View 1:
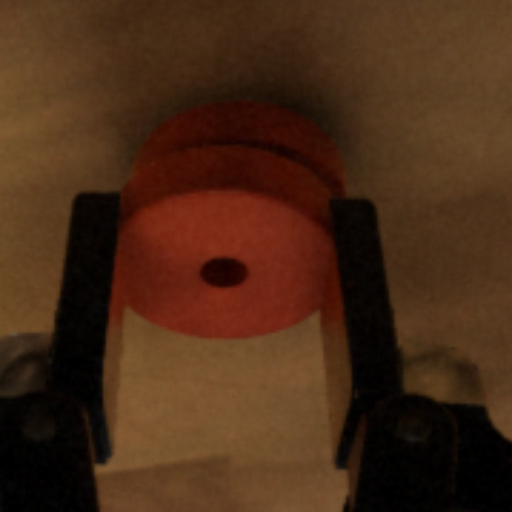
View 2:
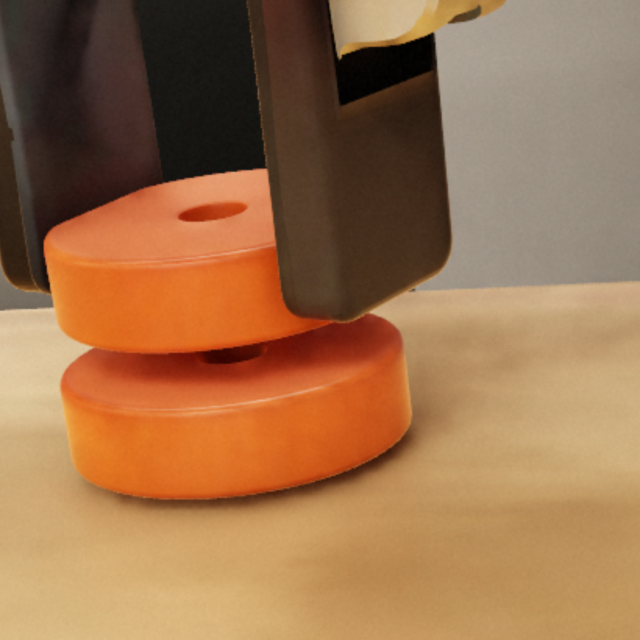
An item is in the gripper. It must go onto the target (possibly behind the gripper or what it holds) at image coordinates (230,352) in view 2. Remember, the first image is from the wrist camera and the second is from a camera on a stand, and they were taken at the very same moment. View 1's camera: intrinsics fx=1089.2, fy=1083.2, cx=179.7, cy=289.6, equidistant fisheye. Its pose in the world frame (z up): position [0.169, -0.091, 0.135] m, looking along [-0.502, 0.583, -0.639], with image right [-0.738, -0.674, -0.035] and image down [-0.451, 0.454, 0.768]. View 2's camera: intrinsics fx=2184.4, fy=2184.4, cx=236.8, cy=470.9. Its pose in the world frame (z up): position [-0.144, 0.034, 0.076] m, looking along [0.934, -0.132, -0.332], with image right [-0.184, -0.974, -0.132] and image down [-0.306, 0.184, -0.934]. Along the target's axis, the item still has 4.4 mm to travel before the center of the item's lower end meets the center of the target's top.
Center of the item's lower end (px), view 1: (224, 224)
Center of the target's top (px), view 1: (238, 220)
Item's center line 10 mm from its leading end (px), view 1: (224, 271)
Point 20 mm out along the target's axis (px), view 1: (238, 314)
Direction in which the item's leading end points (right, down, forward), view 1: [0.03, -0.78, 0.62]
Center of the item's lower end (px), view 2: (227, 302)
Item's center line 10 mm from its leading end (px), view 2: (214, 212)
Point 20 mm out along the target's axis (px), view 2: (204, 168)
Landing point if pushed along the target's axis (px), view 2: (233, 341)
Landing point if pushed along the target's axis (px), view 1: (225, 204)

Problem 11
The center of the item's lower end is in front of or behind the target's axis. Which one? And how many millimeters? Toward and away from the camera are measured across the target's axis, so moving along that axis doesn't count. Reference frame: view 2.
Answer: 4.3 mm behind

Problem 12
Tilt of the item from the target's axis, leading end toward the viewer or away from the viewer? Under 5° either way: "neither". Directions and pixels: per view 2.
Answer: neither

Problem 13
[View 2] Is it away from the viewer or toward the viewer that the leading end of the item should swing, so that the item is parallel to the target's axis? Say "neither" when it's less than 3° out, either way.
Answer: neither

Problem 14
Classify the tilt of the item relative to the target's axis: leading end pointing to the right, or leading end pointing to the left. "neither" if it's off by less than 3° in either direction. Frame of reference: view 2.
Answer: neither
